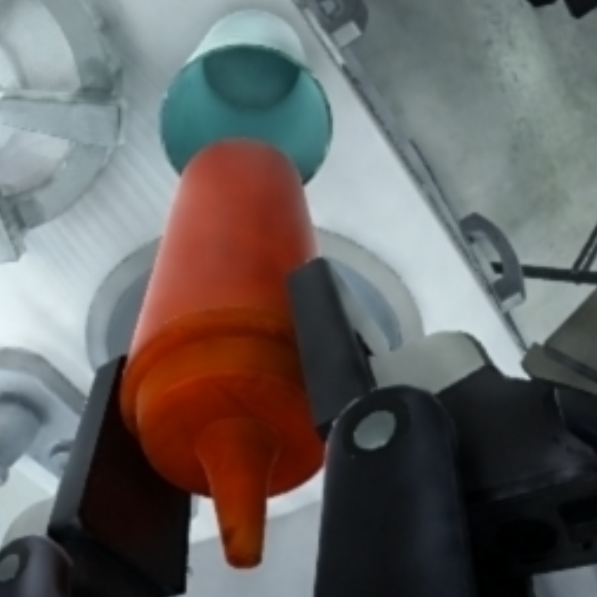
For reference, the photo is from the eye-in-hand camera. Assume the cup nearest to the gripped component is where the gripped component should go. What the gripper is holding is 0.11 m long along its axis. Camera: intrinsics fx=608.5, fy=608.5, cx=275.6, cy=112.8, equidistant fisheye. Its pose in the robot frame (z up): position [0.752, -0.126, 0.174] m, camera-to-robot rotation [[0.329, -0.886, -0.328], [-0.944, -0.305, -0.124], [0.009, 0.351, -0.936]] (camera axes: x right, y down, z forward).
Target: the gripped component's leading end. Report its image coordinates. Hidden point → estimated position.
[240, 196]

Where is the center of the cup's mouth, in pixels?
[245, 130]

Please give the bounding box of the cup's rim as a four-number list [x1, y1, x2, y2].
[162, 48, 328, 203]

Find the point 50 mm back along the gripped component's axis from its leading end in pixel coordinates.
[238, 294]

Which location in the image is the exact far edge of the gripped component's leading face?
[235, 252]

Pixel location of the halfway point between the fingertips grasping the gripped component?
[239, 356]

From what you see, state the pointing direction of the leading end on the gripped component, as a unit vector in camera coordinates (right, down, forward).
[-0.05, -0.25, 0.97]

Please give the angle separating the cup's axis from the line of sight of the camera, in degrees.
22.2°

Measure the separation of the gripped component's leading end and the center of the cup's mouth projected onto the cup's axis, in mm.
6 mm

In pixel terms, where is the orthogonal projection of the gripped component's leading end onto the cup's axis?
[244, 138]

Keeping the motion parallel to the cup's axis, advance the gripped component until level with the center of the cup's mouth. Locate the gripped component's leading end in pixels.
[241, 186]

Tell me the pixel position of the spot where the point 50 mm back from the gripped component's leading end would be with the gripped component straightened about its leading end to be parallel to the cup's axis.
[230, 315]

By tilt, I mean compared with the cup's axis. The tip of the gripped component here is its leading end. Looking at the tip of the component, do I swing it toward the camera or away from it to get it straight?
Toward

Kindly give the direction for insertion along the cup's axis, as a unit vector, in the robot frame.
[0.00, 0.00, -1.00]

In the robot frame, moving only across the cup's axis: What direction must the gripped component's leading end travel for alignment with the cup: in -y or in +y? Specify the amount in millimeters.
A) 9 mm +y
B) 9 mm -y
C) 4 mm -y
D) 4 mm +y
D

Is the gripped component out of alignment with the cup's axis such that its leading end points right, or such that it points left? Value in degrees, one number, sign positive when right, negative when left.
-1.4

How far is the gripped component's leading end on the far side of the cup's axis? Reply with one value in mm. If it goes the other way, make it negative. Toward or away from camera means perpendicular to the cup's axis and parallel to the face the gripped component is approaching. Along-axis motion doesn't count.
17

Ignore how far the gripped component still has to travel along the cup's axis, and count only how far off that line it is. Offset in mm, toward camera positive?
-17 mm

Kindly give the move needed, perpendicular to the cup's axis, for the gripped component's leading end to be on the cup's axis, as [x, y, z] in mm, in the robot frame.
[16.5, 4.4, 0.0]

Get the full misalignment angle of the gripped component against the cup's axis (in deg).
6.3°
